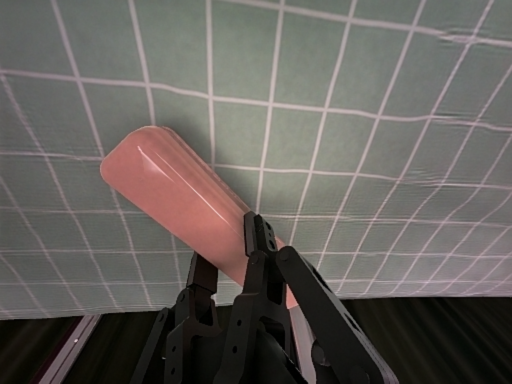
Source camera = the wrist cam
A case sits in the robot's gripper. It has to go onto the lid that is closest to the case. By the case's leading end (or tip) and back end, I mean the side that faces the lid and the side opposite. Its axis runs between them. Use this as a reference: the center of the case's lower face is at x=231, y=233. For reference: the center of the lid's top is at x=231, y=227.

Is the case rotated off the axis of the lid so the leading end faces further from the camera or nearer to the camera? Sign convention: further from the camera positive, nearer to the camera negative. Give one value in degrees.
0
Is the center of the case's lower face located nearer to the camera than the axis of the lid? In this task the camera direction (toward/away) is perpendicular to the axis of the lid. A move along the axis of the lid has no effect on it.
yes
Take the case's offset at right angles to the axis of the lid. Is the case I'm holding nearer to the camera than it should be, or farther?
It's nearer than it should be.
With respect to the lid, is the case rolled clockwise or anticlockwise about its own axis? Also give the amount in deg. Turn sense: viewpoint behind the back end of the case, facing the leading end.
0 degrees
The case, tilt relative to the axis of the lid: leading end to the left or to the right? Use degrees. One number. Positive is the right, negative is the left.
4
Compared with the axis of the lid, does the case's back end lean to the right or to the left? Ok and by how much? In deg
4 degrees left
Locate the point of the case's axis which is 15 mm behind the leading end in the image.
x=229, y=246
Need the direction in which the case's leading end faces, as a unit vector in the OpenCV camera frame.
[0.00, -0.50, 0.86]
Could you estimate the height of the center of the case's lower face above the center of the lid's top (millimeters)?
13.1
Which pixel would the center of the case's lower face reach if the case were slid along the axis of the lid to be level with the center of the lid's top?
x=231, y=222
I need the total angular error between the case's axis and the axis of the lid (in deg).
4
